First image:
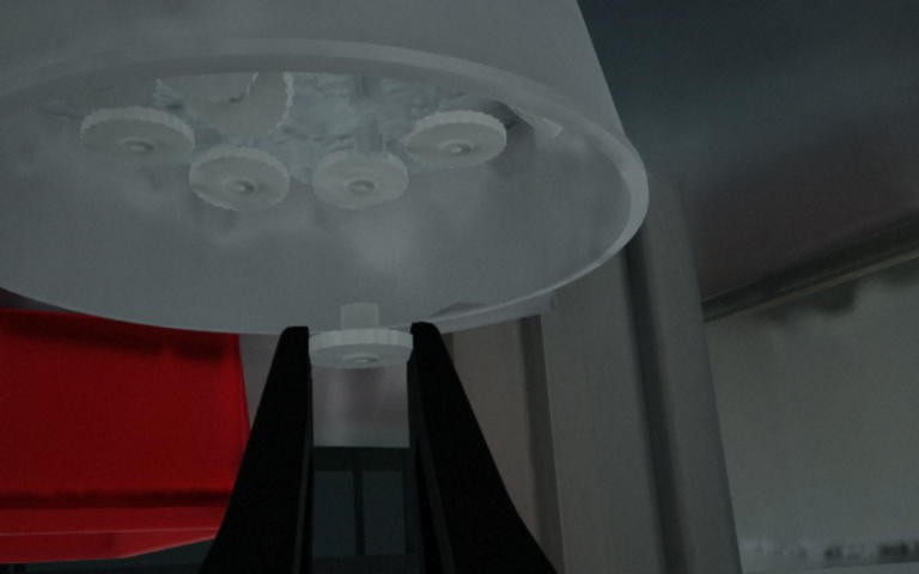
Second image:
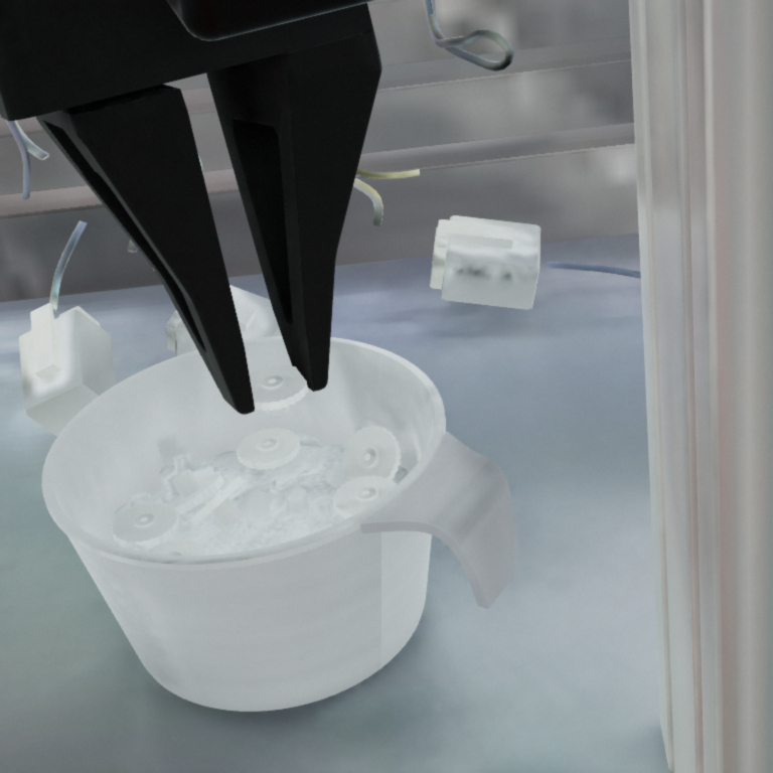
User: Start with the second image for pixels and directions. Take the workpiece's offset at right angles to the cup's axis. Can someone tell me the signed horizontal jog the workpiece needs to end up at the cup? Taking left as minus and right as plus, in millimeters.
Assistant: -8.8 mm
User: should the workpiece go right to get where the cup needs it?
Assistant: no
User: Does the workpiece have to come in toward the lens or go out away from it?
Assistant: out
